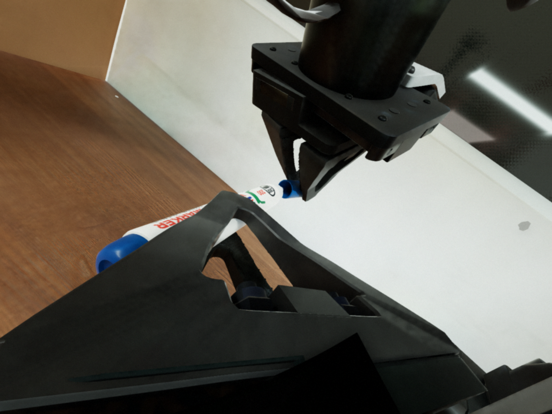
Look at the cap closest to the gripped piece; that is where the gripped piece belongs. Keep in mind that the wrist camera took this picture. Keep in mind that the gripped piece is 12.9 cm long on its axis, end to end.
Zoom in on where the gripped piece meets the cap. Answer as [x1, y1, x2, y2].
[220, 130, 320, 230]
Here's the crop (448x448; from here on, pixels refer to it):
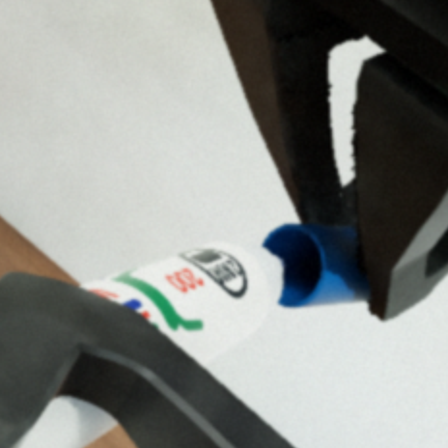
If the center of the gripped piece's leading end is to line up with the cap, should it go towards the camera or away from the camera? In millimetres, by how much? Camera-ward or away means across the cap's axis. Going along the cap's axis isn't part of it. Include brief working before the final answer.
Leading end at (278, 263), cap at (290, 265)
Gap along the axis ≈ 2.9 mm
Pushed straight in, it lands at (287, 263)
Its miss has a component of 2.9 px away from the camera
Scale that way ≈ 4.55 px/mm
Offset = 2.9 / 4.55 = 0.6 mm
=> towards, 0.6 mm
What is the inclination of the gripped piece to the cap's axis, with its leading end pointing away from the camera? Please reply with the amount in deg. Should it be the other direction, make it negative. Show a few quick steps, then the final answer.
Leading end at (278, 263)
30 mm back along its center line: (216, 294)
If it were straight, that would be at (165, 264)
The difference has a component of 43.3 px towards the camera
At about 5.03 px/mm, that's 43.3 / 5.03 = 8.6 mm
Its back end leans asin(8.6 / 30) = 17° that way, so its leading end points away from the camera
=> 17
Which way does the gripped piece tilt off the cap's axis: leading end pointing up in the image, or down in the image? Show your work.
Leading end at (278, 263)
30 mm back along its center line: (216, 294)
If it were straight, that would be at (165, 264)
The difference has a component of 30.1 px down in the image
At about 6.62 px/mm, that's 30.1 / 6.62 = 4.5 mm
Its back end leans asin(4.5 / 30) = 9° that way, so its leading end points up in the image
=> up
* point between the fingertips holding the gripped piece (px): (22, 372)
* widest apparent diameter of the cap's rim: 75 px
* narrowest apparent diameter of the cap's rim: 61 px
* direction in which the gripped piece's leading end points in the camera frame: [0.34, -0.23, 0.91]
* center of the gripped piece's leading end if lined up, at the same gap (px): (281, 266)
